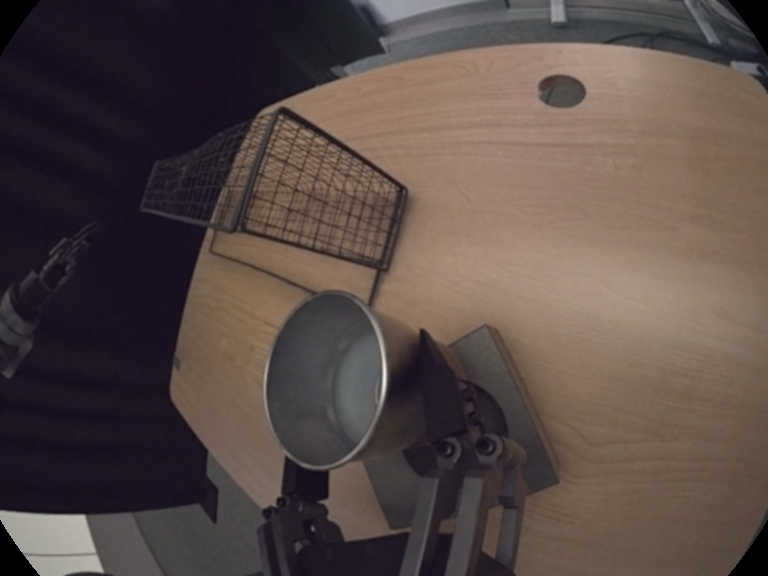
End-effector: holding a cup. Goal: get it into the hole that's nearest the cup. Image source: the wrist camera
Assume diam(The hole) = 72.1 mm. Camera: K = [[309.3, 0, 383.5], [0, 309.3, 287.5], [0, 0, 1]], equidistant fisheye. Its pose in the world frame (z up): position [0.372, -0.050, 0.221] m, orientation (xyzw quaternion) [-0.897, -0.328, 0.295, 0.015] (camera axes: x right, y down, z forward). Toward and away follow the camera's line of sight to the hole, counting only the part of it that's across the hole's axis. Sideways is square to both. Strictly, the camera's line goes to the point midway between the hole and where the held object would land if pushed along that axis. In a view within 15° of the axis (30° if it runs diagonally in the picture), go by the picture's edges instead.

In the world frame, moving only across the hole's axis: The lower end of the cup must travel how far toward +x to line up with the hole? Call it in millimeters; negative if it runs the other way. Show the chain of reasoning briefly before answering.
Move toward the bottom of the picture ≈ 33.5 mm, along [0.91, -0.41, 0.00]
Move further from the camera ≈ -7.9 mm, along [-0.41, -0.91, 0.00]
x: 33.5 × 0.91 + -7.9 × -0.41 = 33.7 mm
Answer: 33.7
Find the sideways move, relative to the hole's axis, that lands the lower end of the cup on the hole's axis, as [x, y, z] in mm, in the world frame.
[33.8, -6.6, 0.0]
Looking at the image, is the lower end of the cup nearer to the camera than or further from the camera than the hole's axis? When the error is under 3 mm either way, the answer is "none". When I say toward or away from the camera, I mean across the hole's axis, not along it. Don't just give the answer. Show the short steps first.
Leading end at [416, 391], hole at [450, 435]
Gap along the axis ≈ 6.8 mm
Pushed straight in, it lands at [421, 390]
Its miss has a component of 11.6 px further from the camera
Scale that way ≈ 1.48 px/mm
Offset = 11.6 / 1.48 = 7.8 mm
Answer: Further
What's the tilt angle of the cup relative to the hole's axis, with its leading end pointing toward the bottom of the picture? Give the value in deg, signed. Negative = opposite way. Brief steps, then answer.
Leading end at [416, 391]
50 mm back along its center line: [364, 385]
If it were straight, that would be at [371, 398]
The difference has a component of 15.2 px toward the top of the picture
At about 2.01 px/mm, that's 15.2 / 2.01 = 7.6 mm
Its tail end leans asin(7.6 / 50) = 9° that way, so its leading end points toward the bottom of the picture
Answer: 9
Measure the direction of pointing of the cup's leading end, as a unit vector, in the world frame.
[0.16, -0.02, -0.99]
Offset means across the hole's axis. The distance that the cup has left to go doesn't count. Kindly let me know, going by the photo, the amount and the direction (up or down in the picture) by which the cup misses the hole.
Up, 33.5 mm
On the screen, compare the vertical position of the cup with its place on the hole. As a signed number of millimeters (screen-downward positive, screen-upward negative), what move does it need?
+33.5 mm
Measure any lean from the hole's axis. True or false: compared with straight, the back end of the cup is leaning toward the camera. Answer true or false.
false
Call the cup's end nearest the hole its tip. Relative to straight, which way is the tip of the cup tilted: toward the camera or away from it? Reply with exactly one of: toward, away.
toward
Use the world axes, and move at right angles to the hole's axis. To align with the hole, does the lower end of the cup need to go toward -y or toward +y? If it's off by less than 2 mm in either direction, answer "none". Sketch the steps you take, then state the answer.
Move toward the bottom of the picture ≈ 33.5 mm, along [0.91, -0.41, 0.00]
Move further from the camera ≈ -7.9 mm, along [-0.41, -0.91, 0.00]
y: 33.5 × -0.41 + -7.9 × -0.91 = -6.5 mm
Answer: -y
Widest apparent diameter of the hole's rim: 112 px
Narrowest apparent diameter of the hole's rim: 108 px
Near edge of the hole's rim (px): [504, 415]
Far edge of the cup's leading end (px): [375, 408]
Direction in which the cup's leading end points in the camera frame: [0.60, 0.32, 0.73]
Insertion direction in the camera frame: [0.52, 0.22, 0.83]
